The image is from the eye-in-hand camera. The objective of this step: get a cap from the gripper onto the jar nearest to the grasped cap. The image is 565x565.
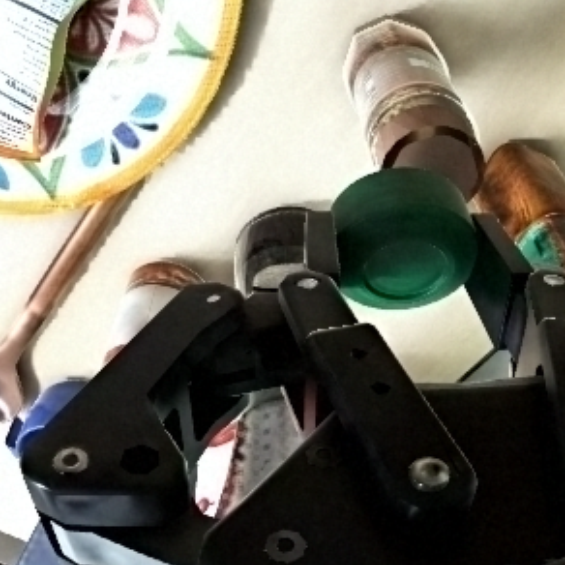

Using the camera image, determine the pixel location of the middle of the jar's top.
[433, 175]
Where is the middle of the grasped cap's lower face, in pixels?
[397, 221]
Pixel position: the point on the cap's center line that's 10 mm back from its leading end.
[401, 247]
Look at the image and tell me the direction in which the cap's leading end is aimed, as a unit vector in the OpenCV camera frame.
[-0.02, -0.65, 0.76]
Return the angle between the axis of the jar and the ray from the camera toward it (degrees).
33.0
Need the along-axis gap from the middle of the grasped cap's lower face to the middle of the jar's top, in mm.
26.2
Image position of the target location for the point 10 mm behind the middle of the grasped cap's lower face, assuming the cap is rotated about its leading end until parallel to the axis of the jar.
[403, 242]
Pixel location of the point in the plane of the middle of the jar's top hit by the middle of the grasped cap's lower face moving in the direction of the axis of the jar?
[386, 175]
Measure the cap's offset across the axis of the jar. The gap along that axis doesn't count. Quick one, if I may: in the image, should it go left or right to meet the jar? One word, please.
right
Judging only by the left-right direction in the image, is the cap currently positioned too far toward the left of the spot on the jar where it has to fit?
Yes
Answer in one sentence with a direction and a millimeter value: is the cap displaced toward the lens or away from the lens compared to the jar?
It is displaced 5.7 mm toward the lens.
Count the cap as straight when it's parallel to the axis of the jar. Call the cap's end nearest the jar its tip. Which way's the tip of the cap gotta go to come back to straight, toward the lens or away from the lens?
Away
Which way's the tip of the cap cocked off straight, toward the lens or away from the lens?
Toward
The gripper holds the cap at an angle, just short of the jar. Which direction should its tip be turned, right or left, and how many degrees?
Left, 3.8 degrees
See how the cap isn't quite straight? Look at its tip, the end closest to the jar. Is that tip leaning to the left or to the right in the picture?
Right
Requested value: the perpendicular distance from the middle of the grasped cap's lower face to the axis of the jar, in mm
15.5
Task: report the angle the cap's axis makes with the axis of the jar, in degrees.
8.5
